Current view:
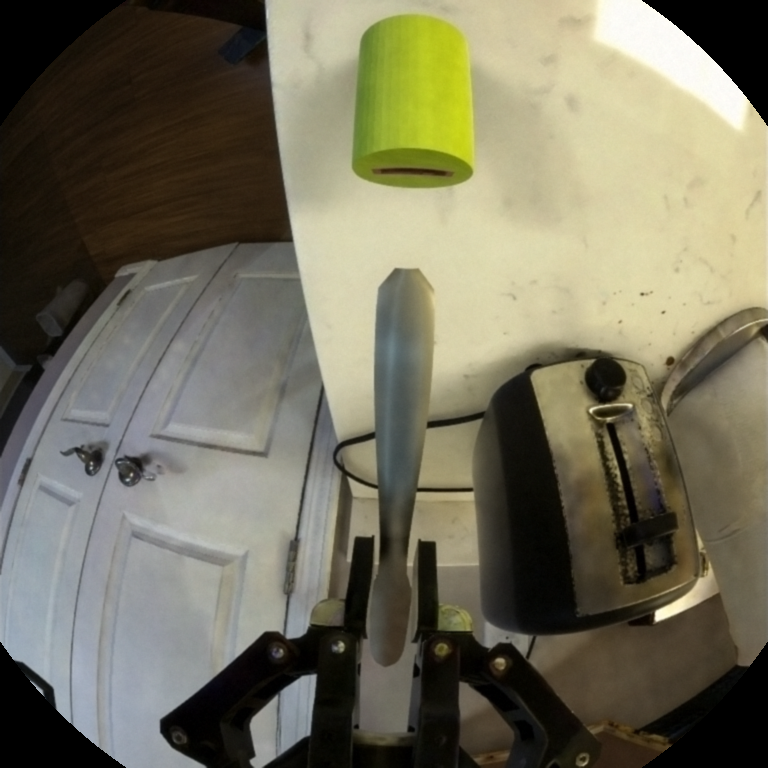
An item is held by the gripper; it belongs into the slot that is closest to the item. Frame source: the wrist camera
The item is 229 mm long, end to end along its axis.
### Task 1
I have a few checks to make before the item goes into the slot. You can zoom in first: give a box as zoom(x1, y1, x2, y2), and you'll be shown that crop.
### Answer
zoom(210, 40, 660, 490)
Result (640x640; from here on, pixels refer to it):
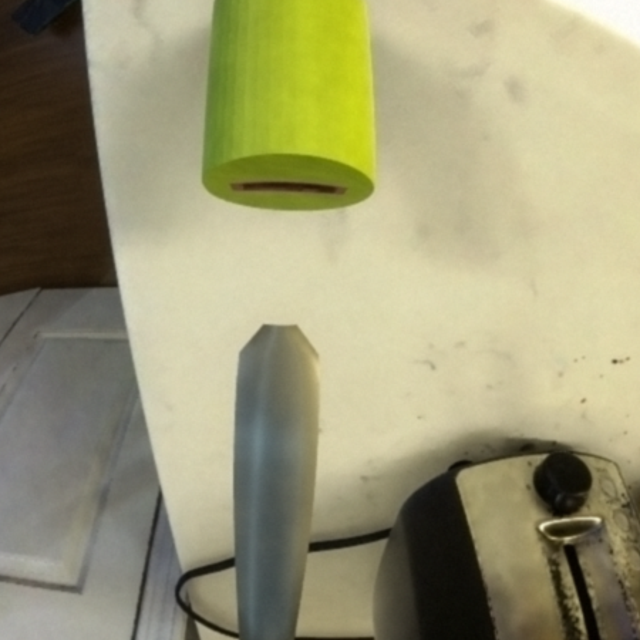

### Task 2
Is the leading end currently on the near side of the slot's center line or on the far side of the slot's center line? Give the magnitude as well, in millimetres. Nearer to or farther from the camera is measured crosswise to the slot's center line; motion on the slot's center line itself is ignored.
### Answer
2 mm to the far side
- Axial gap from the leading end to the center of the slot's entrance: 29 mm
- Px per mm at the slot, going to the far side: 1.7
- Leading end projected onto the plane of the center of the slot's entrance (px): [284, 190]
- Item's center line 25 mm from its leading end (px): [276, 446]
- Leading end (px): [280, 324]
